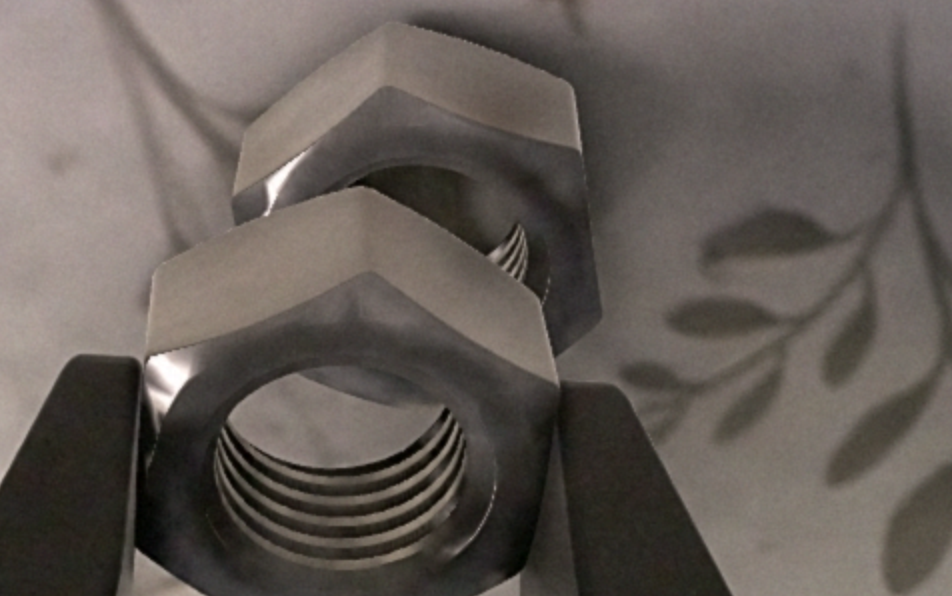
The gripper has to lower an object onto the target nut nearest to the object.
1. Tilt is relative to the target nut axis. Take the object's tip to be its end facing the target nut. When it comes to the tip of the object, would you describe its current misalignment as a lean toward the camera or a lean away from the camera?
Away

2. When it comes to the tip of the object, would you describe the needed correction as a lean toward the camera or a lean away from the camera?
Toward

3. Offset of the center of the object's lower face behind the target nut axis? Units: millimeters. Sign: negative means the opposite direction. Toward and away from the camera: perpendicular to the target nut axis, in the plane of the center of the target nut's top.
0.5

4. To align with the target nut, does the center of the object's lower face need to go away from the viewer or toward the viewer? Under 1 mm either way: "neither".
neither

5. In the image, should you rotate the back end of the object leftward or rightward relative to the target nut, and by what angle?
Leftward, 5°

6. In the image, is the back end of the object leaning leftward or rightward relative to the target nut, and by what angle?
Rightward, 5°
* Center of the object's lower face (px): [336, 363]
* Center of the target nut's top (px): [418, 271]
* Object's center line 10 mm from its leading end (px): [341, 461]
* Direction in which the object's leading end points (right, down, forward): [-0.03, -0.53, 0.85]
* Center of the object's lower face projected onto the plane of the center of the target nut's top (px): [343, 274]
